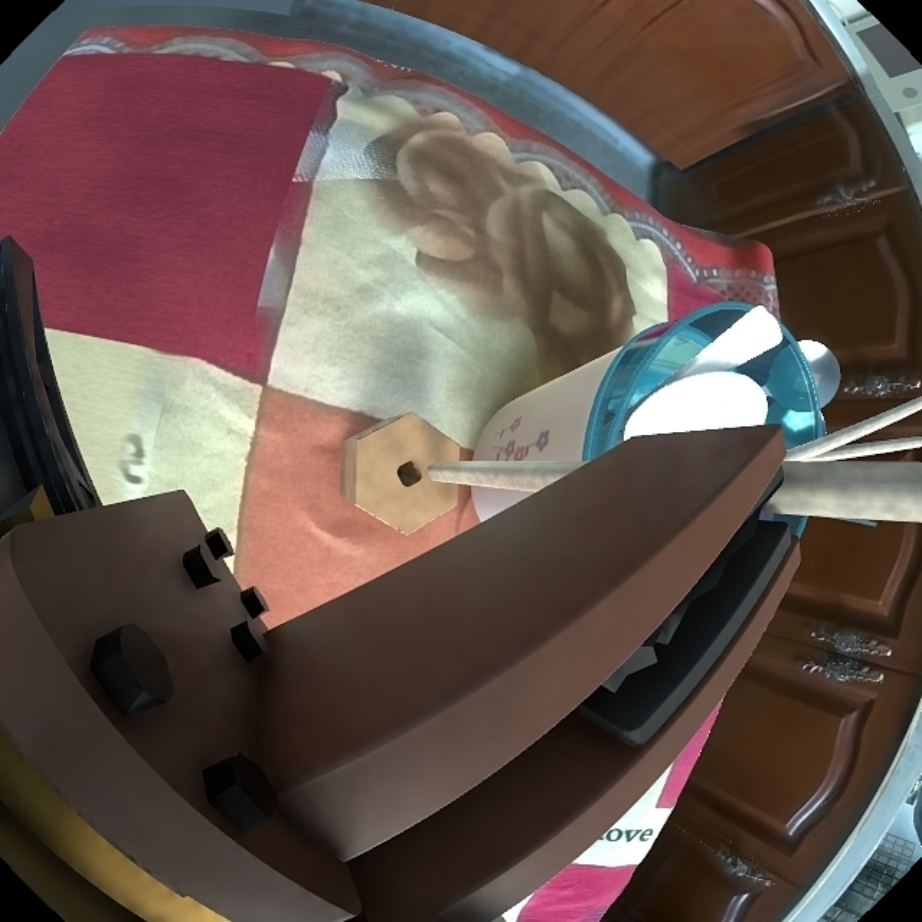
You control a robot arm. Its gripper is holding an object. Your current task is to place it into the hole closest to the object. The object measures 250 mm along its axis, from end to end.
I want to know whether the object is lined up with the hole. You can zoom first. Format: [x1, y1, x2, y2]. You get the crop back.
[350, 410, 500, 560]
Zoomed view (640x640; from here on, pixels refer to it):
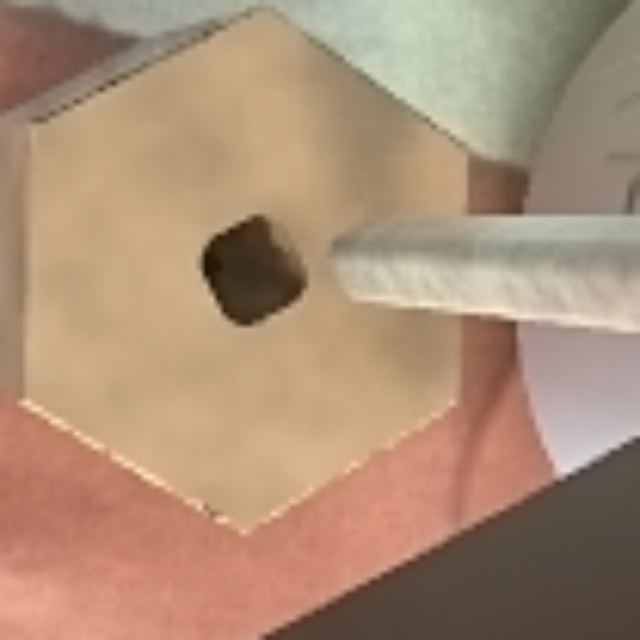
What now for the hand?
Shift the object 2.5 mm down in the image and 8.6 mm toward the camera. Then slide it straight in.
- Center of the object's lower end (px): (365, 259)
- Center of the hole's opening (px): (254, 270)
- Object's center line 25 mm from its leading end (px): (472, 264)
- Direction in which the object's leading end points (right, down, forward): [-0.40, 0.00, 0.92]
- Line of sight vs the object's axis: 20.2 deg
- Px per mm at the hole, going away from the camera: 9.9
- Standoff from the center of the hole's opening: 6.7 mm
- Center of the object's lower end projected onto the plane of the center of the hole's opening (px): (340, 256)
